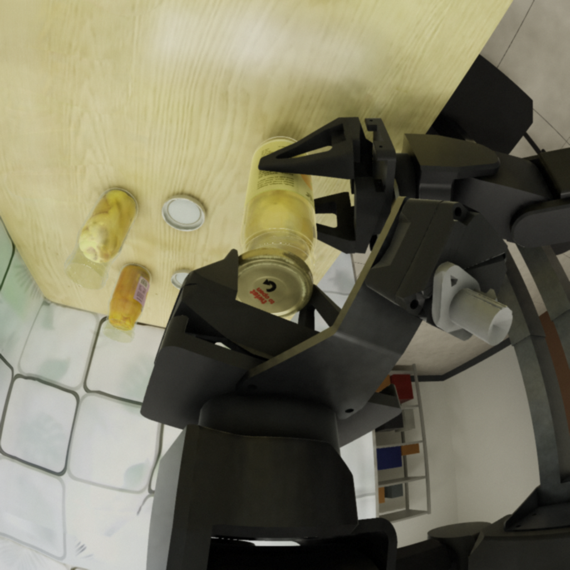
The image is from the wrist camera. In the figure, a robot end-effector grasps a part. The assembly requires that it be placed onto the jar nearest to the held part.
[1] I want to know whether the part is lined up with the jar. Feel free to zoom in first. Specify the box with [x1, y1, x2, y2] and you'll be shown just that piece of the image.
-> [190, 210, 340, 360]
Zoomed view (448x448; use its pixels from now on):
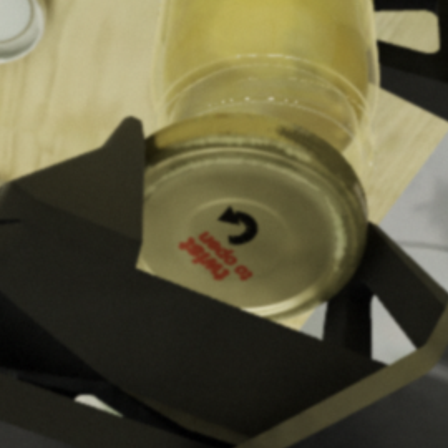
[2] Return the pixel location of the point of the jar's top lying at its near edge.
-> [266, 96]
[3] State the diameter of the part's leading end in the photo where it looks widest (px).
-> 258 px
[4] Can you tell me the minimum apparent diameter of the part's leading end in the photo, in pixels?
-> 193 px
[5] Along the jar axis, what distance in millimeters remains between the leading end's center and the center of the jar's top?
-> 12.1 mm
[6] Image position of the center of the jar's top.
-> [262, 173]
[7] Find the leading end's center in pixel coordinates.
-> [237, 216]
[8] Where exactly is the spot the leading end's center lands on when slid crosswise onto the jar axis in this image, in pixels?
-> [261, 217]
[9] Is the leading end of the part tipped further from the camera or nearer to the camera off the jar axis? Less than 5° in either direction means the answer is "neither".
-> further
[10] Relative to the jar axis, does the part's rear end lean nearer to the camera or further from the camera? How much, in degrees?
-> nearer, 13°
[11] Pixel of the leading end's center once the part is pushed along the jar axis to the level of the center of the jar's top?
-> [239, 172]
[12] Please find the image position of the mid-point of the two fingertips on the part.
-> [243, 192]
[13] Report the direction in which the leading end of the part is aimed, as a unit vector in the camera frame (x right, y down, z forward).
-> [0.01, -0.68, 0.74]
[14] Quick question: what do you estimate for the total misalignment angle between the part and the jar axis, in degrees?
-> 13°
